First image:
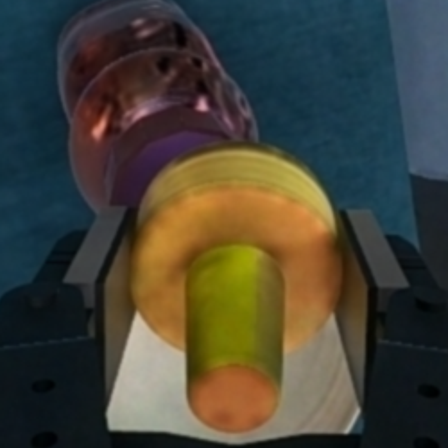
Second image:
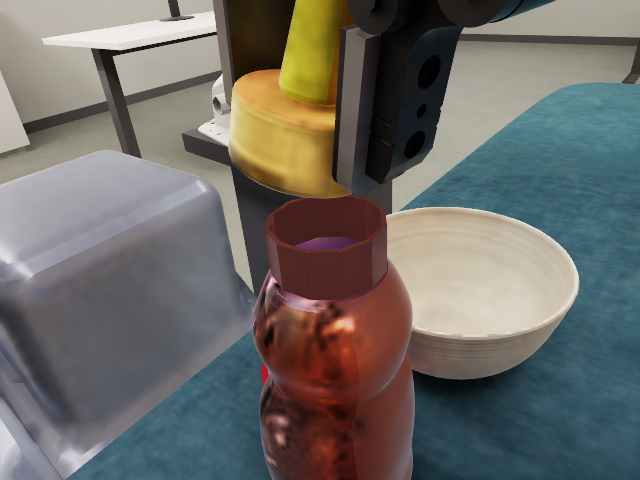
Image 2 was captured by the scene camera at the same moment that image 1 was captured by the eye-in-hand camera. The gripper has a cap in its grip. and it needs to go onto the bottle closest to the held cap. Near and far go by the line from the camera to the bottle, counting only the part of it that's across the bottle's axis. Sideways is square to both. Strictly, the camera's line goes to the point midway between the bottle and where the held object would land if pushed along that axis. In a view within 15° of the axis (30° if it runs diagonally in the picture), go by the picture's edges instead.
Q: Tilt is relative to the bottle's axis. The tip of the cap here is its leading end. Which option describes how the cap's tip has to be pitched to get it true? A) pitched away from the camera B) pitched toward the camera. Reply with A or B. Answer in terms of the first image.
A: A
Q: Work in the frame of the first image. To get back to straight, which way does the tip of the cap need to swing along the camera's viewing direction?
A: Away from the camera
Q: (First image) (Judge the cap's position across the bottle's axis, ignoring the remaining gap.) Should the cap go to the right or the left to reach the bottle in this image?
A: The left
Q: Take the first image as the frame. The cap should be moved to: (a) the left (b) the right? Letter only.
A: a
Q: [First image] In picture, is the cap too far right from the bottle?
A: Yes
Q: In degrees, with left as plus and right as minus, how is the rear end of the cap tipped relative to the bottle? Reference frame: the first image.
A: +15°
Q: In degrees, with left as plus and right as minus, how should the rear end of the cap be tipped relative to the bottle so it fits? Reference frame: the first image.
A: -15°
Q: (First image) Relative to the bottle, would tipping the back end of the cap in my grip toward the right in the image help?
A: Yes
